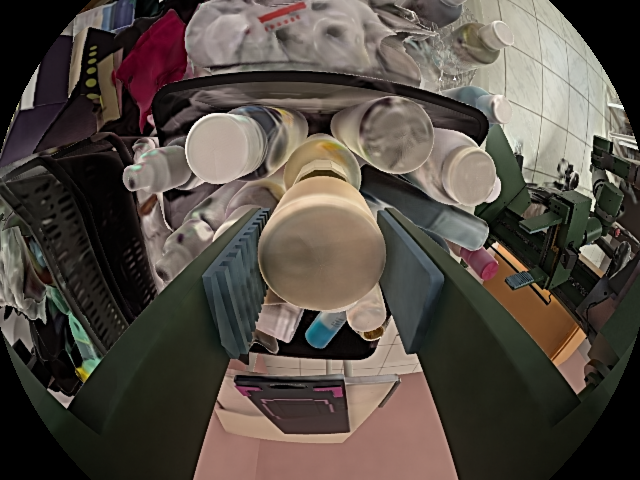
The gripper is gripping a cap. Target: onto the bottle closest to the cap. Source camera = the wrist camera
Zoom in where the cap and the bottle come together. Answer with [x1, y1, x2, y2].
[220, 150, 390, 320]
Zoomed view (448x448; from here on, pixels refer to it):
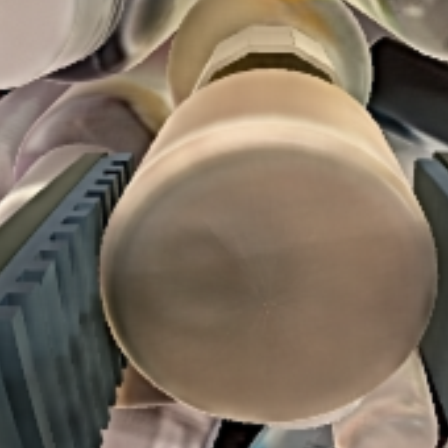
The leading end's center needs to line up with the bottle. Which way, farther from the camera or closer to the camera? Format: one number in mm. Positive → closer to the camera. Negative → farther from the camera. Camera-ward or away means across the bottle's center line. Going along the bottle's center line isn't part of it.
2
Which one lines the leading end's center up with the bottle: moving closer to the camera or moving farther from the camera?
closer
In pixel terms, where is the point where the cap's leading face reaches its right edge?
(395, 190)
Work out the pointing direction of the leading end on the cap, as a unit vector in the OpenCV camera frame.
[0.00, -0.43, 0.90]
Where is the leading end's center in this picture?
(270, 193)
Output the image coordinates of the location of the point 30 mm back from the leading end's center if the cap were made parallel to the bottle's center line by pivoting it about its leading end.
(273, 300)
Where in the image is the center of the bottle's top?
(270, 127)
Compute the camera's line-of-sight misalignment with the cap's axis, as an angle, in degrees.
21°
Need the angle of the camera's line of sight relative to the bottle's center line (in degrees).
18°
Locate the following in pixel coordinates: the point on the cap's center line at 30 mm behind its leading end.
(272, 291)
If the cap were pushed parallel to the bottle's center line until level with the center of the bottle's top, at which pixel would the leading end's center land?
(269, 138)
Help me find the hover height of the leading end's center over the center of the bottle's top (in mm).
27 mm
